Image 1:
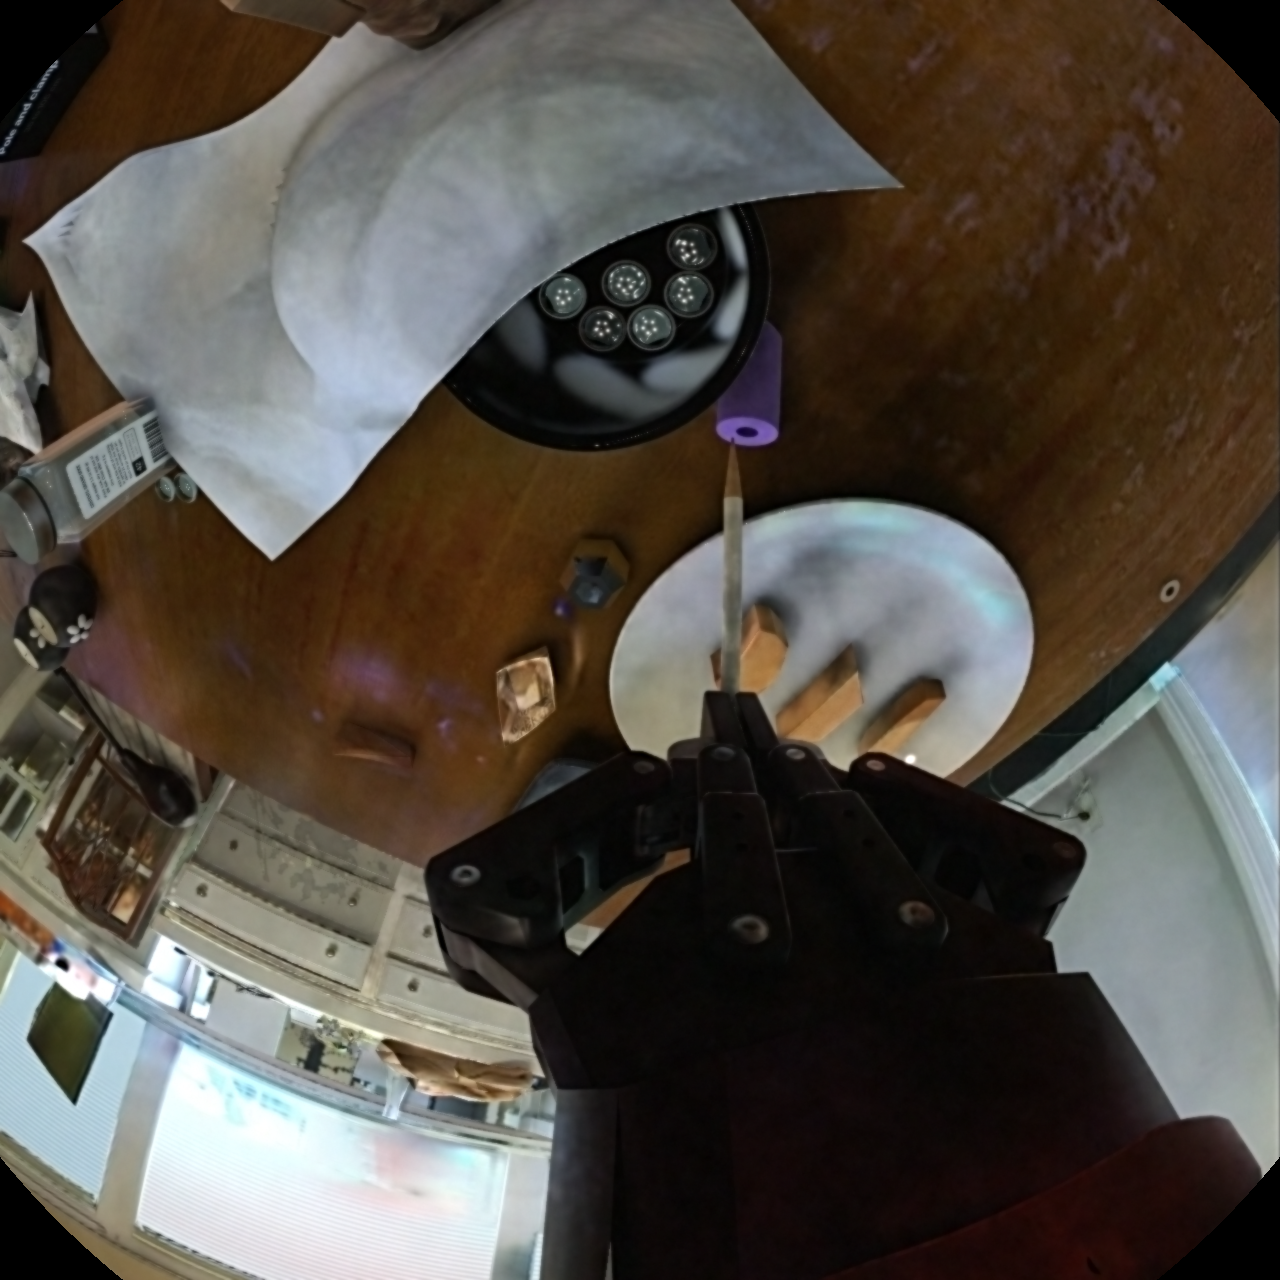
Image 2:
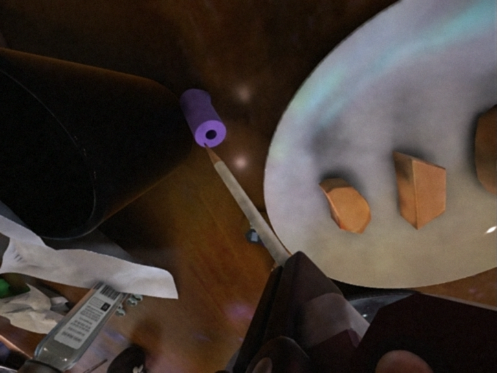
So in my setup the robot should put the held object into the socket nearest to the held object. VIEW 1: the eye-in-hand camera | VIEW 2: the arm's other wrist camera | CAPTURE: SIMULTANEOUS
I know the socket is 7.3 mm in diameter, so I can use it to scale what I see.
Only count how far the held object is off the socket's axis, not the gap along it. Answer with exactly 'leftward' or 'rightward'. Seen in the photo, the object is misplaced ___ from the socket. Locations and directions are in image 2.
leftward
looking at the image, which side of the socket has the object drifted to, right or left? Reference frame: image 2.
left
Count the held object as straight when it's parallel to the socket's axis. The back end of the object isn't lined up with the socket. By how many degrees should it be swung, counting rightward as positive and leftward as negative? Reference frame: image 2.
-6°
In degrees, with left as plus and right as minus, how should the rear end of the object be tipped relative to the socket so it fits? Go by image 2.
+6°
